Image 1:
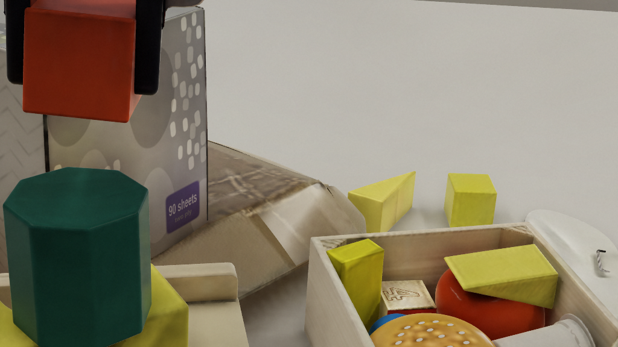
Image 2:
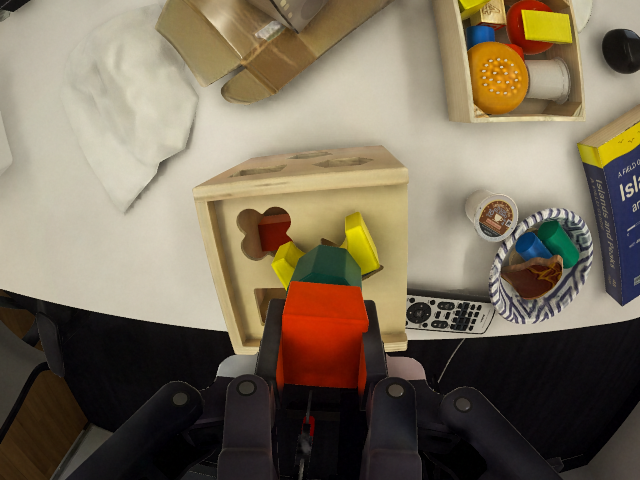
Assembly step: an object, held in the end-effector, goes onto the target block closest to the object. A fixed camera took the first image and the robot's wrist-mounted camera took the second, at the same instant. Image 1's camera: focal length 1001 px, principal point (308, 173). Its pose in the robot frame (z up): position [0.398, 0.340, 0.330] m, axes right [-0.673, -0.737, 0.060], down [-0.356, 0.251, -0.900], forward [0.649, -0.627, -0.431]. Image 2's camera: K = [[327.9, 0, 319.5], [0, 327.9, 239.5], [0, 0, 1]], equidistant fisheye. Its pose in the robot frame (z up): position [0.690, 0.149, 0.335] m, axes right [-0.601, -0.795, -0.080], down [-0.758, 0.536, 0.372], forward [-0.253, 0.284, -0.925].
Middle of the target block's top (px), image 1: (76, 194)
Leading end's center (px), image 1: (85, 104)
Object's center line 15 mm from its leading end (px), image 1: (87, 52)
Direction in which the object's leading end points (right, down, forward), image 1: [-0.12, 0.94, 0.33]
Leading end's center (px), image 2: (322, 315)
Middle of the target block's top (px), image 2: (322, 309)
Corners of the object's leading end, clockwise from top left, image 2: (290, 279), (361, 285), (351, 346), (287, 342)
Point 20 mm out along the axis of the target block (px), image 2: (318, 333)
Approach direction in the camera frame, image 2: [0.08, -0.37, 0.92]
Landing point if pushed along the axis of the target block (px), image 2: (326, 288)
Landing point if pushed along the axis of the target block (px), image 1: (88, 176)
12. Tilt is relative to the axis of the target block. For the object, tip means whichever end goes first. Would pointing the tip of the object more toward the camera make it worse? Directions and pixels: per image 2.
No
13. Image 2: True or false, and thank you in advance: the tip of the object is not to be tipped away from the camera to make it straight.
True
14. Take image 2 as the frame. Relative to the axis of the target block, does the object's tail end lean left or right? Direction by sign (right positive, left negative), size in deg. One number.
3.1
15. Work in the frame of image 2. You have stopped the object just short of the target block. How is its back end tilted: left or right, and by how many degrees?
Right, 3.1°
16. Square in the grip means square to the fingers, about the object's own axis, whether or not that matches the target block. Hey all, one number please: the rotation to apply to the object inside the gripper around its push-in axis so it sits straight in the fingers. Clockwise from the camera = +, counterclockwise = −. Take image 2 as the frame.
-3.8°
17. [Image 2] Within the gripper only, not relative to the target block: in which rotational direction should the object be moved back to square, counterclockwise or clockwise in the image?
Counterclockwise
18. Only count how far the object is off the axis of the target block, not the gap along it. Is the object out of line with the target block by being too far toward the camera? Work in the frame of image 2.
Yes
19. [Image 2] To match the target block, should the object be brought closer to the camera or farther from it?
Farther
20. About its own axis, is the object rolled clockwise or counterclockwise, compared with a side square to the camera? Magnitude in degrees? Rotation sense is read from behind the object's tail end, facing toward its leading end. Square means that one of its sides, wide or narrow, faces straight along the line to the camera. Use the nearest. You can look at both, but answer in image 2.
4.3° clockwise
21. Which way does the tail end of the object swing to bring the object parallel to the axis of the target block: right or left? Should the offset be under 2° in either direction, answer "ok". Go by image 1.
Left
